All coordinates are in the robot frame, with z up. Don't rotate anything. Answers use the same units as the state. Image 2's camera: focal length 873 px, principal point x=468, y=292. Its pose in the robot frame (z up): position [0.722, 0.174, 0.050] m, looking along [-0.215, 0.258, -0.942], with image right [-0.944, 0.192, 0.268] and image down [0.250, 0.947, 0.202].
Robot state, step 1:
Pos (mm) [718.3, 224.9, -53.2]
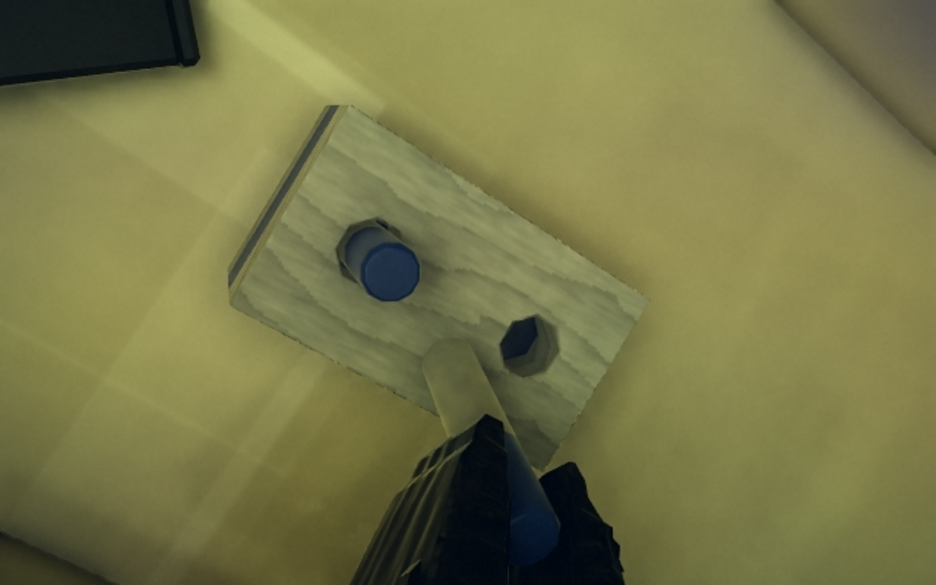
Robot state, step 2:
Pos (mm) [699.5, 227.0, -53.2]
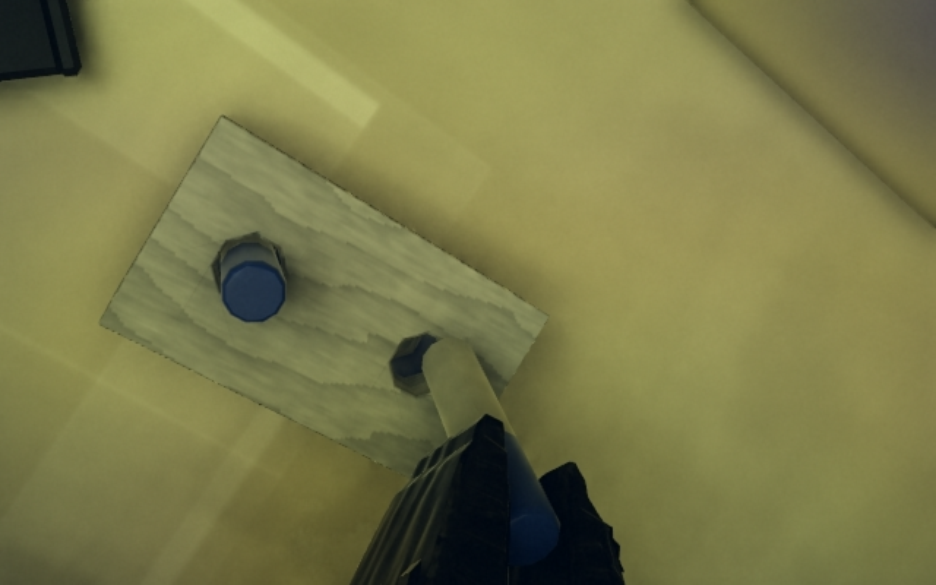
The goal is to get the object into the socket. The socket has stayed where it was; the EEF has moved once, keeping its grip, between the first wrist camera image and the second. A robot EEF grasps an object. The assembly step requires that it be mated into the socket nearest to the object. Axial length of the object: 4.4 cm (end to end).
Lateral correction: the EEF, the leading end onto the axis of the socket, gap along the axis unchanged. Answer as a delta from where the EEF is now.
[3.8, 0.6, 0.0]
